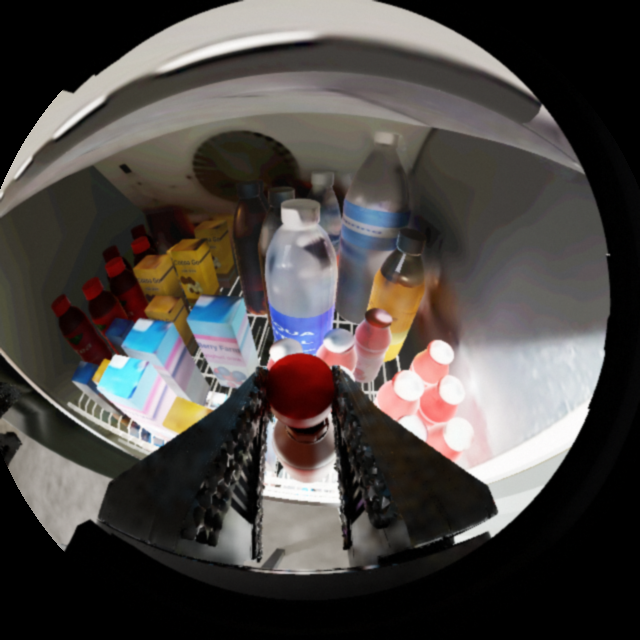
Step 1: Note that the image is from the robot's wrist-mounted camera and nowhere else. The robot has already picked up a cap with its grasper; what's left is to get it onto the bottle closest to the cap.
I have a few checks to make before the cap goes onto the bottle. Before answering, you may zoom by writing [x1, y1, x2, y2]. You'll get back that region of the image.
[260, 330, 380, 450]
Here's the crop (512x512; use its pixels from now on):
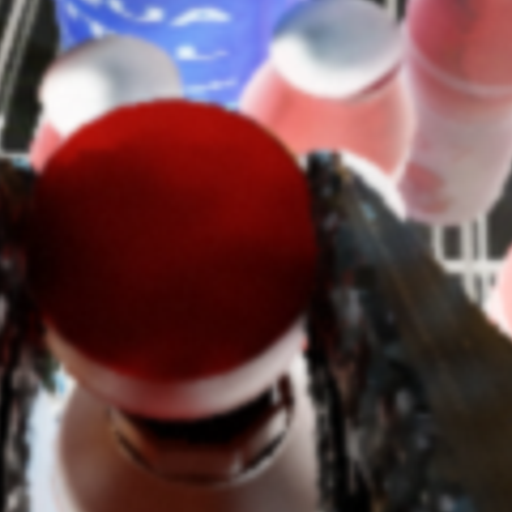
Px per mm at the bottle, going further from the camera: 7.0
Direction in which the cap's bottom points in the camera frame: [-0.05, 0.57, 0.82]
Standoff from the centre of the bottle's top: 26 mm
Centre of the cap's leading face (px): x=174, y=278
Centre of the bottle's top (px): x=197, y=366
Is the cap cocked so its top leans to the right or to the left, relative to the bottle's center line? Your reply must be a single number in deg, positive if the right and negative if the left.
0
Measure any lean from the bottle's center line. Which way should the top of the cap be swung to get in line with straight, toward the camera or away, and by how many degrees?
Away from the camera, 10°
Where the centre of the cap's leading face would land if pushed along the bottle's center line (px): x=180, y=368
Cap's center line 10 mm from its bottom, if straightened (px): x=172, y=233
